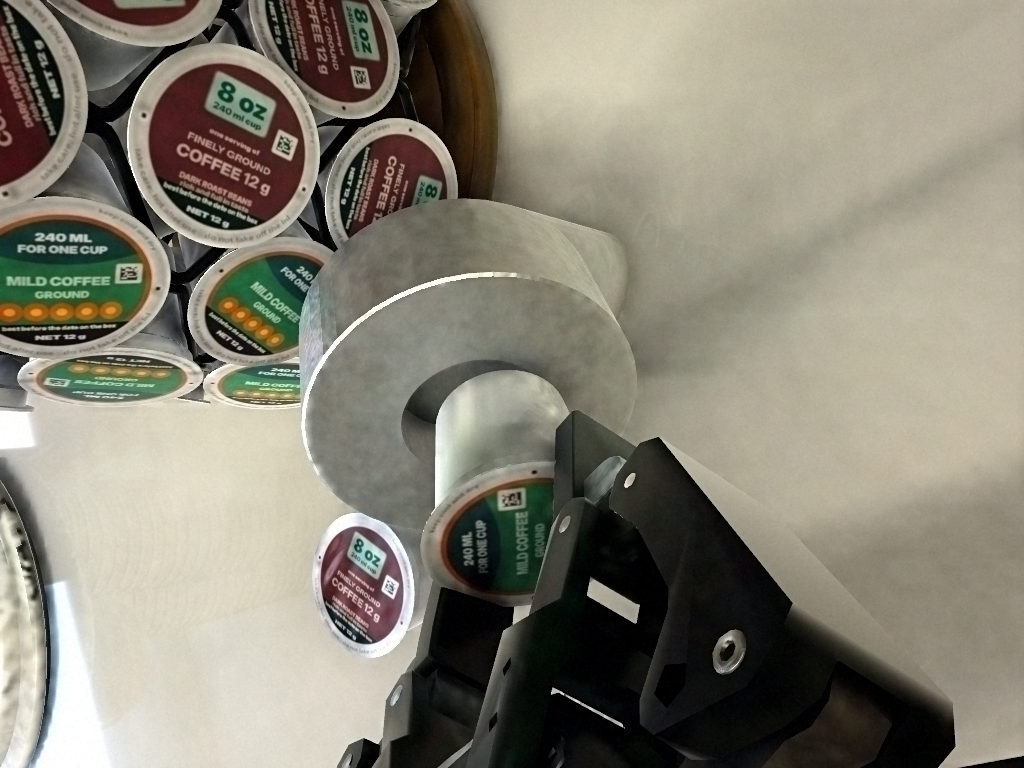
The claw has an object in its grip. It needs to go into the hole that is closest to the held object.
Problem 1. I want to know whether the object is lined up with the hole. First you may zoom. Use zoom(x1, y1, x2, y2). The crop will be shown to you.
zoom(290, 270, 640, 620)
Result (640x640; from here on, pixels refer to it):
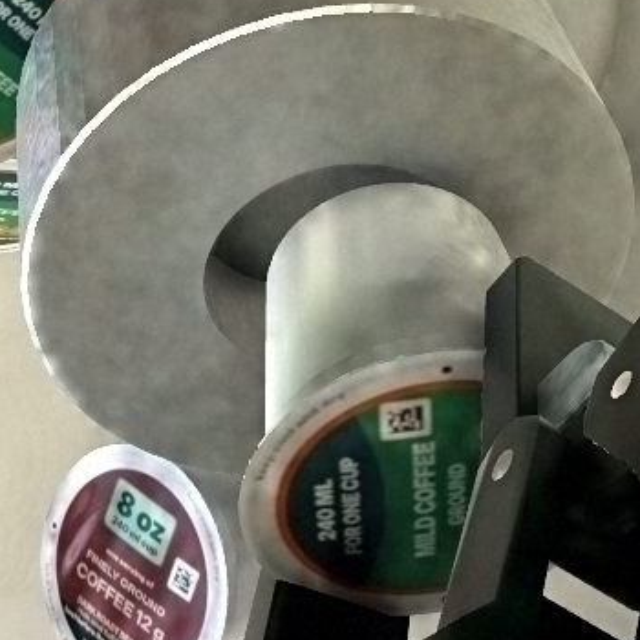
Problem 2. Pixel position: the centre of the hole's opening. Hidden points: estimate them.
(340, 272)
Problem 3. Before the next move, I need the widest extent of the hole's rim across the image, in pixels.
274 px
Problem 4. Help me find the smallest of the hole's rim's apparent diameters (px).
200 px
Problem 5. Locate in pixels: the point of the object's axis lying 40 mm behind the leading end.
(429, 468)
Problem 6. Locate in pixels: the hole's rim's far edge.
(367, 363)
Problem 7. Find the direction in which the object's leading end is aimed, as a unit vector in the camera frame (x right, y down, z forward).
[-0.16, -0.62, 0.77]
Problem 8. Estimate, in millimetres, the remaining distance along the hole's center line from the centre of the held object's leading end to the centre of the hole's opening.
2.0 mm
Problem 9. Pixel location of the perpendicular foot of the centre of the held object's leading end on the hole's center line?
(342, 281)
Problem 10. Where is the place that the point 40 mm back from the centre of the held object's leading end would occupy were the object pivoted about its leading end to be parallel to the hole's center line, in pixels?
(446, 469)
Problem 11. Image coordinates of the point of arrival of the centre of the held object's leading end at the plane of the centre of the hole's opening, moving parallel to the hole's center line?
(381, 261)
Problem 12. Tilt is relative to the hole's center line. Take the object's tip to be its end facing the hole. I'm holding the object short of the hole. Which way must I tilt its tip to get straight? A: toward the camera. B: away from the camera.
A
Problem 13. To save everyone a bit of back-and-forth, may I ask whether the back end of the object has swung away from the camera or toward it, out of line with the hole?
Toward
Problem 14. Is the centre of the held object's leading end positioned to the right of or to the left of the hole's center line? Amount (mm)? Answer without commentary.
right, 6.6 mm
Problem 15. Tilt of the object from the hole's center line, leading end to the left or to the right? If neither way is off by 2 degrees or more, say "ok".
right
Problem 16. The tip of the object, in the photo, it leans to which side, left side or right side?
right
